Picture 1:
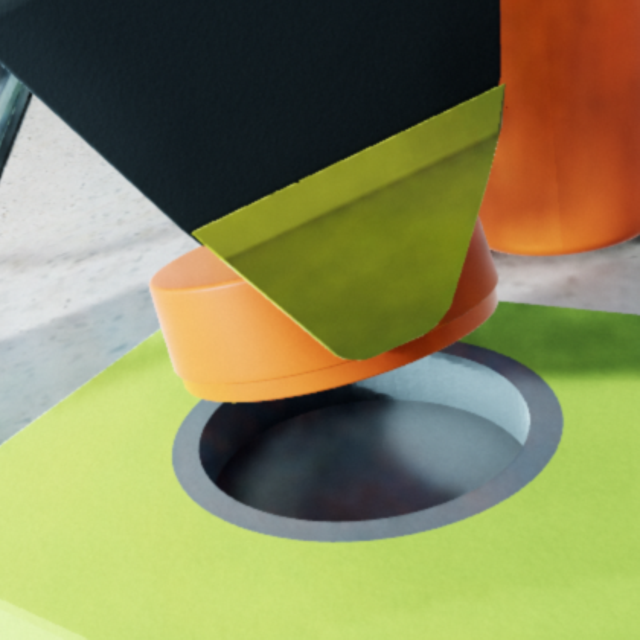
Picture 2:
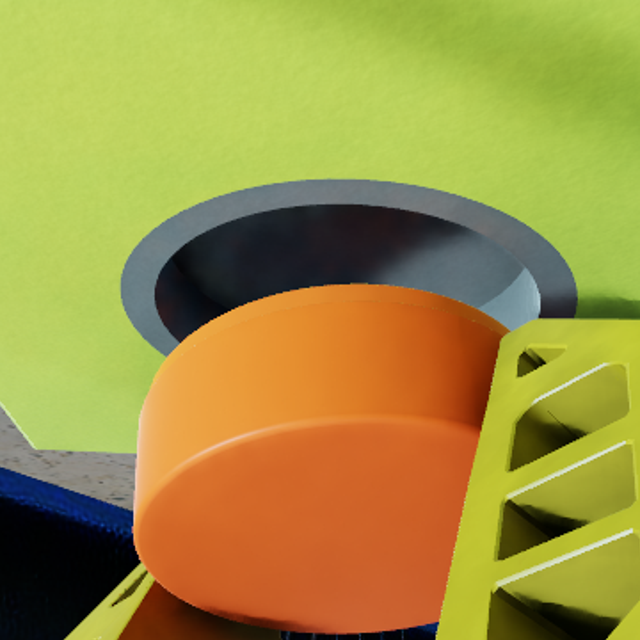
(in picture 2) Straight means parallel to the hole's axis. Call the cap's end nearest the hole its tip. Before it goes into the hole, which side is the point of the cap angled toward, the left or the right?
It's angled toward the left.

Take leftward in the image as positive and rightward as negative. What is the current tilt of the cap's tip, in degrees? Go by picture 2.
5°

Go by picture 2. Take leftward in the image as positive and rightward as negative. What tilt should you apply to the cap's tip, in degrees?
-5°

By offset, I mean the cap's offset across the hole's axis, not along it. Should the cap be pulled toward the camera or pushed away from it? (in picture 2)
pushed

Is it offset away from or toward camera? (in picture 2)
Toward

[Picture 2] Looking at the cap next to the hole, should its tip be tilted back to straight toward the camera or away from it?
Its tip should be tilted back toward the camera.

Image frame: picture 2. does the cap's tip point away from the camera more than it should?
yes

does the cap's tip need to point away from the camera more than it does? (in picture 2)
no
